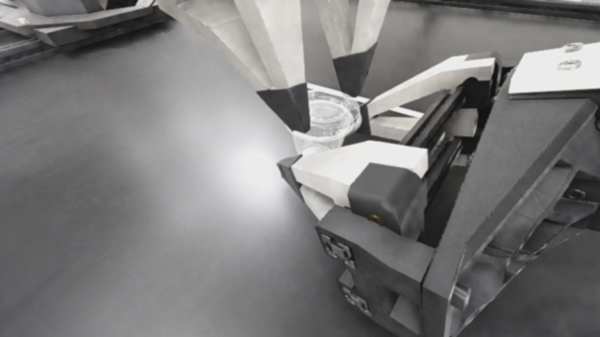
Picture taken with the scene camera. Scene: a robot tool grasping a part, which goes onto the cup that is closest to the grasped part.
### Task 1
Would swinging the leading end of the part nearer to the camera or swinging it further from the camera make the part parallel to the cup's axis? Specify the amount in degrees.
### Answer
Further, 1 degree

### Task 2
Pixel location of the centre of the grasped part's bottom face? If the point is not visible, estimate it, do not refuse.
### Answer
(322, 115)

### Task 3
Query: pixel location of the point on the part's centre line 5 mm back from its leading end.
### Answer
(323, 108)

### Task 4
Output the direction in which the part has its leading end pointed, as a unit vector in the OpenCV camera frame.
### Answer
[0.01, 0.69, 0.72]

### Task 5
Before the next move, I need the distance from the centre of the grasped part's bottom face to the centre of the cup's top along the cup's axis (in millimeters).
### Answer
2.4 mm

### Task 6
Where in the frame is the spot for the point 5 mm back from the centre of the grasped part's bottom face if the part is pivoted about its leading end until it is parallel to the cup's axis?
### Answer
(323, 108)

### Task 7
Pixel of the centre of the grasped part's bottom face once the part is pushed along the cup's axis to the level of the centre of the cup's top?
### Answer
(322, 118)
